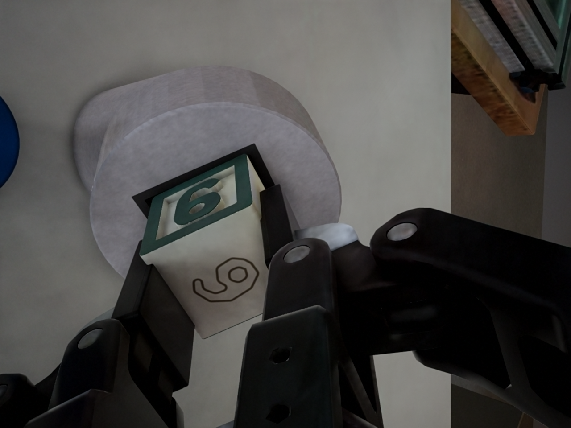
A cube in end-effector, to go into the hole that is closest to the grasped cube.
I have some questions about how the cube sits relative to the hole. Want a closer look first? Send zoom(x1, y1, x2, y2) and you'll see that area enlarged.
zoom(60, 80, 380, 400)
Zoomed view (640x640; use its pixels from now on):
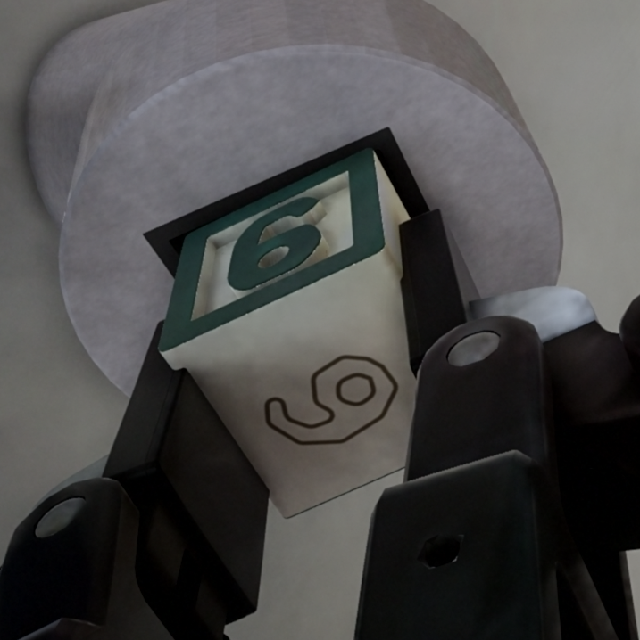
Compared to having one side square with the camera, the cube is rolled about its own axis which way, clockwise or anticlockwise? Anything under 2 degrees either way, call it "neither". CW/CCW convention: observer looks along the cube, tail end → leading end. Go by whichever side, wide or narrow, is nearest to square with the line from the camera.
anticlockwise
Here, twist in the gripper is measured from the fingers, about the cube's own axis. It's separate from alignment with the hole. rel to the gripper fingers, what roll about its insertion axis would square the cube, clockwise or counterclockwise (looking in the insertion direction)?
clockwise
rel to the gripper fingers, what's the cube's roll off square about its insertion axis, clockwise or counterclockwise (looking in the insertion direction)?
counterclockwise
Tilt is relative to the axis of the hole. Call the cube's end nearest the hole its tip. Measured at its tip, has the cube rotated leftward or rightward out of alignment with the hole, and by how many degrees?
Rightward, 3°
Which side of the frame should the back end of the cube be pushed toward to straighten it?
Right
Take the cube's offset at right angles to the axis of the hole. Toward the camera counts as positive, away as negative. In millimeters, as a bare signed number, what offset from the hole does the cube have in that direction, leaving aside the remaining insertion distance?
3.9
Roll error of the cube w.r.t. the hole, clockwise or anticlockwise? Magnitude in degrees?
anticlockwise, 2 degrees
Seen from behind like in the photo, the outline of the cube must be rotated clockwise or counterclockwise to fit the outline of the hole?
clockwise
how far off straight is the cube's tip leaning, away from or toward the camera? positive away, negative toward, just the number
+7°
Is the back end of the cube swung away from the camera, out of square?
No
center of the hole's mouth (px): (322, 278)
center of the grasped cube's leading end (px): (327, 273)
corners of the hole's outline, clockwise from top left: (166, 240), (379, 148), (461, 313), (274, 391)
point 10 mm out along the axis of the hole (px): (328, 319)
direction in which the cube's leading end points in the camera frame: [-0.12, -0.49, 0.86]
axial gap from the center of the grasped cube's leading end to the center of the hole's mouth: 3.9 mm
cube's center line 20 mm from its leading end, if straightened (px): (339, 362)
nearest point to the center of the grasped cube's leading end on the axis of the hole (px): (324, 294)
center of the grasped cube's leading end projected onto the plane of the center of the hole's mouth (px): (324, 257)
